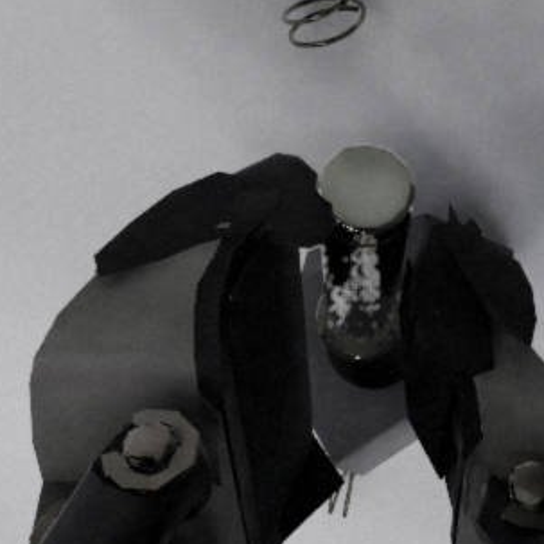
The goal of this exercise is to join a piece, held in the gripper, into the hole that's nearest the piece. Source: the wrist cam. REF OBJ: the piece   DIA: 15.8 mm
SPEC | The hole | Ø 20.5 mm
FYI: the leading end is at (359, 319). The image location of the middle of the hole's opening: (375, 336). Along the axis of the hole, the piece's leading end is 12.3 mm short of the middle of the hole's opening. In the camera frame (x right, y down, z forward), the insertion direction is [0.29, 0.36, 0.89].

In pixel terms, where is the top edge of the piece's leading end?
(359, 278)
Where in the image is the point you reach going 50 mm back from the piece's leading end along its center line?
(364, 213)
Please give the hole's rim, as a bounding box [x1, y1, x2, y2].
[325, 286, 426, 389]
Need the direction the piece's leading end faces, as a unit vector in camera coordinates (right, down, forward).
[0.00, 0.38, 0.93]
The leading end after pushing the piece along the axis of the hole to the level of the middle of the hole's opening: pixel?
(376, 335)
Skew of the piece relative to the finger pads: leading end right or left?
Left
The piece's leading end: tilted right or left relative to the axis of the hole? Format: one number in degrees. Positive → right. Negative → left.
-16
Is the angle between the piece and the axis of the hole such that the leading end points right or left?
Left
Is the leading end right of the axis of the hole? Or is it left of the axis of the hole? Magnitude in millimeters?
0 mm
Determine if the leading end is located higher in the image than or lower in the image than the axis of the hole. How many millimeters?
0 mm
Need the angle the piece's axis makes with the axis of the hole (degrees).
16°
